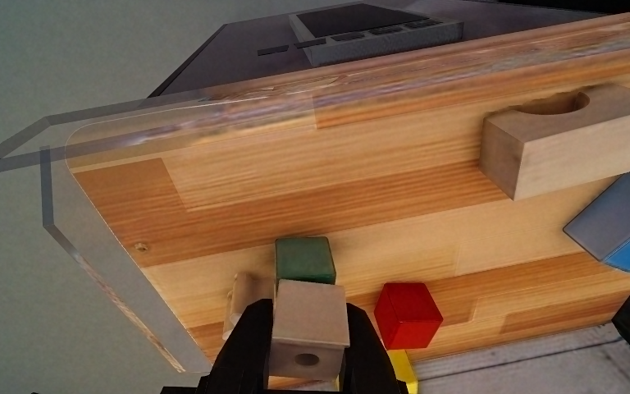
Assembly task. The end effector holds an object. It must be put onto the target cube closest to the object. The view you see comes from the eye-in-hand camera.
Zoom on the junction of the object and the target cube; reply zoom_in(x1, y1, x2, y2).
zoom_in(210, 220, 370, 380)
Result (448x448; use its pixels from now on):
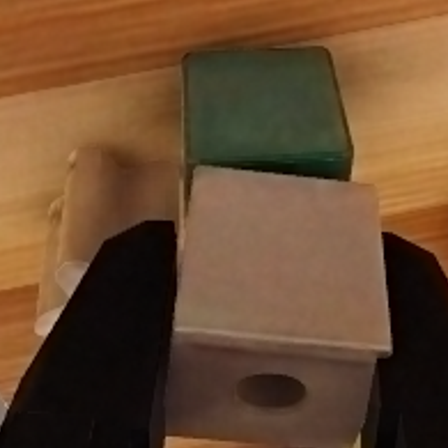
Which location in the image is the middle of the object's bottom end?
x=274, y=228
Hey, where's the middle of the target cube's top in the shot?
x=268, y=216
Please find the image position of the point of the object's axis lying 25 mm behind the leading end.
x=270, y=370
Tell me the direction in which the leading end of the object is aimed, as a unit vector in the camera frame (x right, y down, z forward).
[0.01, -0.57, 0.82]
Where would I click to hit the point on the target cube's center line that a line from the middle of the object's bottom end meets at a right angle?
x=271, y=240
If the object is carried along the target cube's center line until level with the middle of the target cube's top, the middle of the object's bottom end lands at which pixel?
x=271, y=203
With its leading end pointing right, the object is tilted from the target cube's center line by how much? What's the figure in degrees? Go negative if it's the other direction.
7.6
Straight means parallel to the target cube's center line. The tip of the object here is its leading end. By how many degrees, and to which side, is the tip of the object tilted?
7.6° to the right
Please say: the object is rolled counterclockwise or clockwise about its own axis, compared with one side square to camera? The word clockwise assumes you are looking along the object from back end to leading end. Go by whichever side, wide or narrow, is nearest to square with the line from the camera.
clockwise
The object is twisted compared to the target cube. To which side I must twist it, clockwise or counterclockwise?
Counterclockwise
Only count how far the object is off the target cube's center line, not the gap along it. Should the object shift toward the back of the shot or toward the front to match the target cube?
Toward the back
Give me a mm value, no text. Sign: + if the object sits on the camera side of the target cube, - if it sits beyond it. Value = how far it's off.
3.3
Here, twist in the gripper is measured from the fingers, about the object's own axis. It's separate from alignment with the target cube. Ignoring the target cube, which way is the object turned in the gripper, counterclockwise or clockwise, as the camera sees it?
It's turned clockwise in the gripper.
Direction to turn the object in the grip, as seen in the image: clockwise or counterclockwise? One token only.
counterclockwise
